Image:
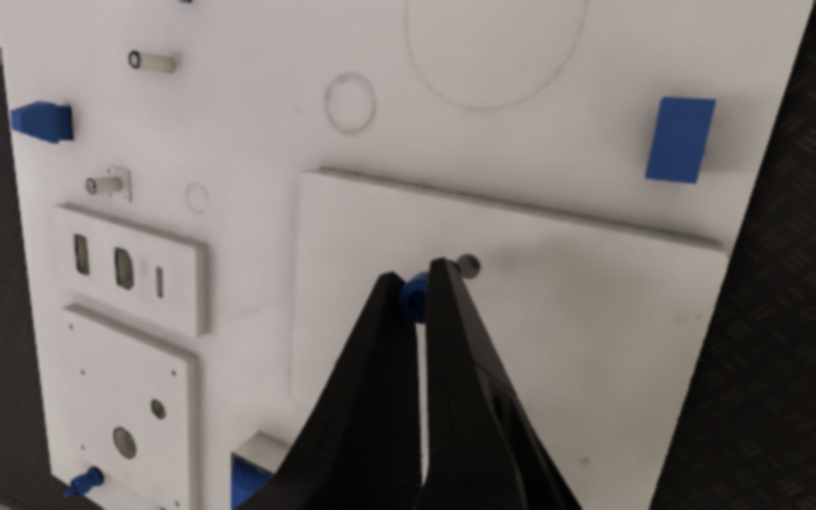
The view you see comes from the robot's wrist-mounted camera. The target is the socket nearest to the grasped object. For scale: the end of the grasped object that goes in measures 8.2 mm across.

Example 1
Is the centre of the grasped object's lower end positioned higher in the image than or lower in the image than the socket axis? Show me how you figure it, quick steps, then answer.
Leading end at [448, 271], socket at [467, 266]
Gap along the axis ≈ 19.4 mm
Pushed straight in, it lands at [467, 258]
Its miss has a component of 8.4 px toward the top of the picture
Scale that way ≈ 2.74 px/mm
Offset = 8.4 / 2.74 = 3.1 mm
=> higher
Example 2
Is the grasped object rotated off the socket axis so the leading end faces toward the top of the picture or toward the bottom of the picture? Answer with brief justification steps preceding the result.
Leading end at [448, 271]
20 mm back along its center line: [429, 292]
If it were straight, that would be at [422, 288]
The difference has a component of 3.1 px toward the bottom of the picture
At about 3.4 px/mm, that's 3.1 / 3.4 = 0.9 mm
Its tail end leans asin(0.9 / 20) = 3° that way, so its leading end points toward the top of the picture
=> up
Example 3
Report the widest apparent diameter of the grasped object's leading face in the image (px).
26 px
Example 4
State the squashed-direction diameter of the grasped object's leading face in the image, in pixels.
23 px
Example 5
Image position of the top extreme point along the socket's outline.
[468, 254]
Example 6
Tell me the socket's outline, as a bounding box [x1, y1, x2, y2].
[455, 254, 480, 278]
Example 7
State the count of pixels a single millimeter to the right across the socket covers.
2.7
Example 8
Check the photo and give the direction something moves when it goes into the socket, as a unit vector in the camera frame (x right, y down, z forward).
[0.43, -0.21, 0.88]
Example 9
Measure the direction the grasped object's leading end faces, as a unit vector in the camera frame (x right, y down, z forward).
[0.34, -0.27, 0.90]
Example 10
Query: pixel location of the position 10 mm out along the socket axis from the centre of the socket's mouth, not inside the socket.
[458, 273]
